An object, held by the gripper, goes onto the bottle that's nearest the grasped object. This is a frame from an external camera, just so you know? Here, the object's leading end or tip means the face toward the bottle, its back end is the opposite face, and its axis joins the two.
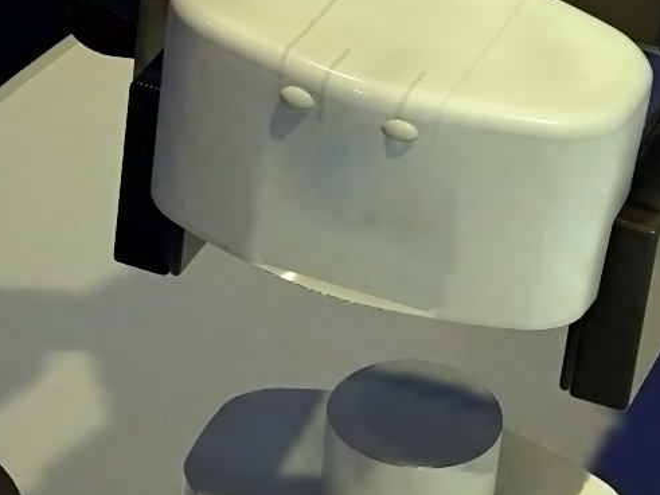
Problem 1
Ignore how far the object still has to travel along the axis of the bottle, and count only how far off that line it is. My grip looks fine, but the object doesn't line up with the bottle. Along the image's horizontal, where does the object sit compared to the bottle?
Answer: To the left of it.
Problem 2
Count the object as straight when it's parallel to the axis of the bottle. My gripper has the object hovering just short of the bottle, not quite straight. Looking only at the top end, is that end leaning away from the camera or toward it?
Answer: Away from the camera.
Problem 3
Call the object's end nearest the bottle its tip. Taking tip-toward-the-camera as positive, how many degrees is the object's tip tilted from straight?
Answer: 4 degrees
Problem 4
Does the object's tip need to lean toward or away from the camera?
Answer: It needs to lean away from the camera.
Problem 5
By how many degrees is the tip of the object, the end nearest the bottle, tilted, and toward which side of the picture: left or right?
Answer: 3° to the left
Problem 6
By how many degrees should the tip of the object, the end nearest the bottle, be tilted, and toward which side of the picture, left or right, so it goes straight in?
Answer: 3° to the right
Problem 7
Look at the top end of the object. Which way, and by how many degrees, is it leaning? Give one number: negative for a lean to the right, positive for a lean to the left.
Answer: -3°
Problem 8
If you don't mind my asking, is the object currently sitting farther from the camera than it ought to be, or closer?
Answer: farther
